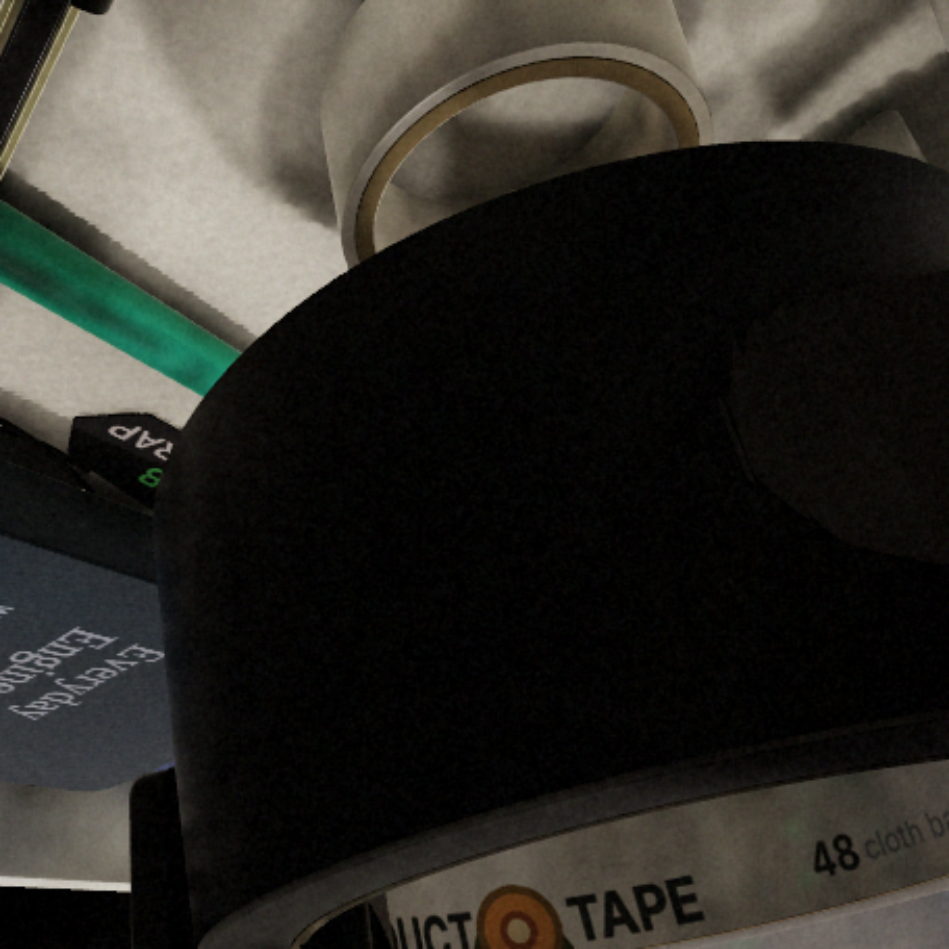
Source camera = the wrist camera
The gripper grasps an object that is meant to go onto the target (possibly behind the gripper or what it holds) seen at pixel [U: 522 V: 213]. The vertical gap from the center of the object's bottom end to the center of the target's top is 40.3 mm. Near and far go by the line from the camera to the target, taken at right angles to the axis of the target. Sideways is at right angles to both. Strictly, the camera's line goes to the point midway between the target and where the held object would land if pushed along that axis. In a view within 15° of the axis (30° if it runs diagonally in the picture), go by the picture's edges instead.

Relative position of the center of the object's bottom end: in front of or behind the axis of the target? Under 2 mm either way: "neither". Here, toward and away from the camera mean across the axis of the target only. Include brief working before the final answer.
Leading end at (559, 489), target at (522, 213)
Gap along the axis ≈ 40.3 mm
Pushed straight on, it lands at (496, 226)
Its miss has a component of 4.0 px away from the viewer
Scale that way ≈ 5.2 px/mm
Offset = 4.0 / 5.2 = 0.8 mm
So: neither
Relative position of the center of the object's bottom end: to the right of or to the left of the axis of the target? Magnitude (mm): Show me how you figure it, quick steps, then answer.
Leading end at (559, 489), target at (522, 213)
Gap along the axis ≈ 40.3 mm
Pushed straight on, it lands at (496, 226)
Its miss has a component of 28.0 px to the left
Scale that way ≈ 7.94 px/mm
Offset = 28.0 / 7.94 = 3.5 mm
So: Left, 3.5 mm
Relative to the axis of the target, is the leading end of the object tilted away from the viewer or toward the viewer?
Away
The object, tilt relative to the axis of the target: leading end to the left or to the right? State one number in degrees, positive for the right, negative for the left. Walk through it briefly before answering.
Leading end at (559, 489)
50 mm back along its center line: (685, 904)
If it were straight, that would be at (659, 911)
The difference has a component of 26.6 px to the right
At about 10.32 px/mm, that's 26.6 / 10.32 = 2.6 mm
Its rear end leans asin(2.6 / 50) = 3° that way, so its leading end points to the left
So: -3
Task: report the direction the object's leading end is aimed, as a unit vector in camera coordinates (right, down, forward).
[-0.15, -0.90, 0.40]
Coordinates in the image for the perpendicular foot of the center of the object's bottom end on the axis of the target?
(588, 478)
